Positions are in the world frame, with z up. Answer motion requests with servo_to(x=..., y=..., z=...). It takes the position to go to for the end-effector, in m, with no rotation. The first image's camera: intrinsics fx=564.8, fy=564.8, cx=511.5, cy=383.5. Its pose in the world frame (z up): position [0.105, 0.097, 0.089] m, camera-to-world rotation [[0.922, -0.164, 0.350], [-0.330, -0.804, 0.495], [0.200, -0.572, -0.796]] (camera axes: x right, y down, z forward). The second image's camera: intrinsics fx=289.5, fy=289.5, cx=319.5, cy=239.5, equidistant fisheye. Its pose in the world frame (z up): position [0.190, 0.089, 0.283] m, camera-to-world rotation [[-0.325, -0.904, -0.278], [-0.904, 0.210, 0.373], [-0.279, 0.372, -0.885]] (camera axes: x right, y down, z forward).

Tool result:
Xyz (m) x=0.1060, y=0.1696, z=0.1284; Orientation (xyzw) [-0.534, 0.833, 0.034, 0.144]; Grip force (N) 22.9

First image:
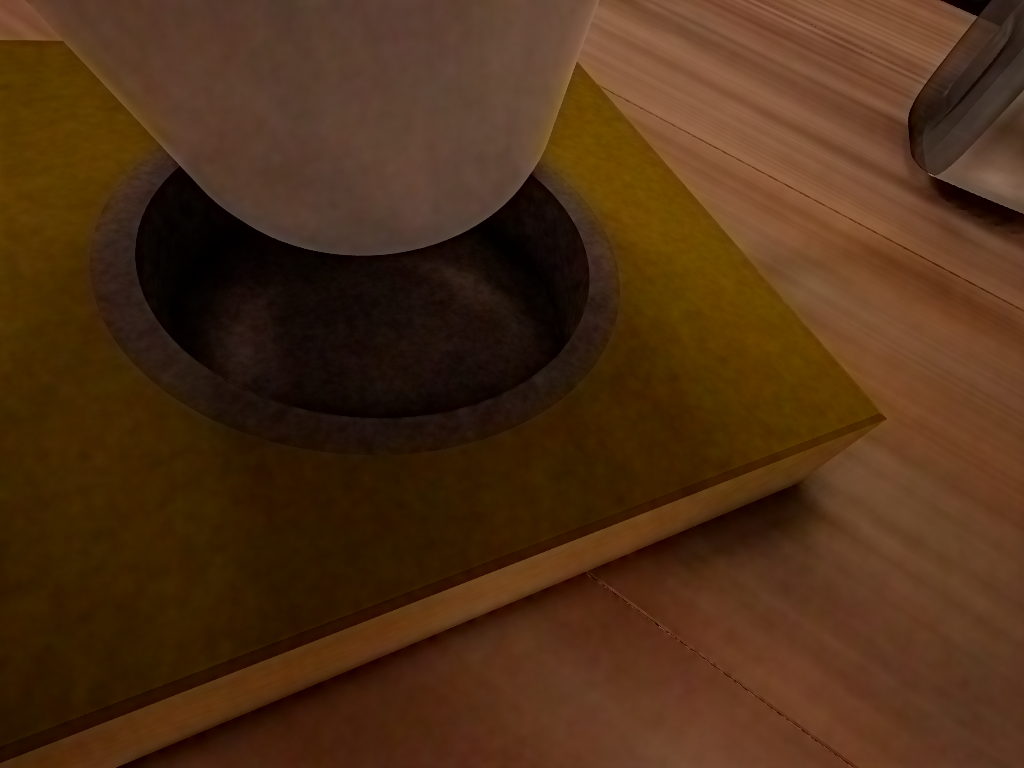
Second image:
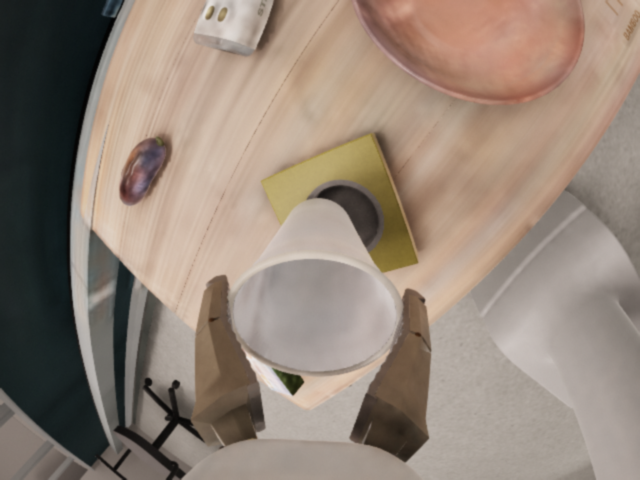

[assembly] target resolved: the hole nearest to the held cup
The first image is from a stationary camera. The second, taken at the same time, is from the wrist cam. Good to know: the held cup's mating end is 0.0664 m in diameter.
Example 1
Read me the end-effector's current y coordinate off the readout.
0.1696
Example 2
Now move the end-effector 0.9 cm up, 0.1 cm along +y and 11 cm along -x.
servo_to(x=-0.0040, y=0.1706, z=0.1374)
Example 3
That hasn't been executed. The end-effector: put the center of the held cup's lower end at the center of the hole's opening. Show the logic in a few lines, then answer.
Now at x=0.1060, y=0.1696, z=0.1284
Move by x=-0.0023, y=-0.0211, z=-0.0101
x: 0.1060 - 0.0023 = 0.1037
y: 0.1696 - 0.0211 = 0.1485
z: 0.1284 - 0.0101 = 0.1183
Answer: servo_to(x=0.1037, y=0.1485, z=0.1183)
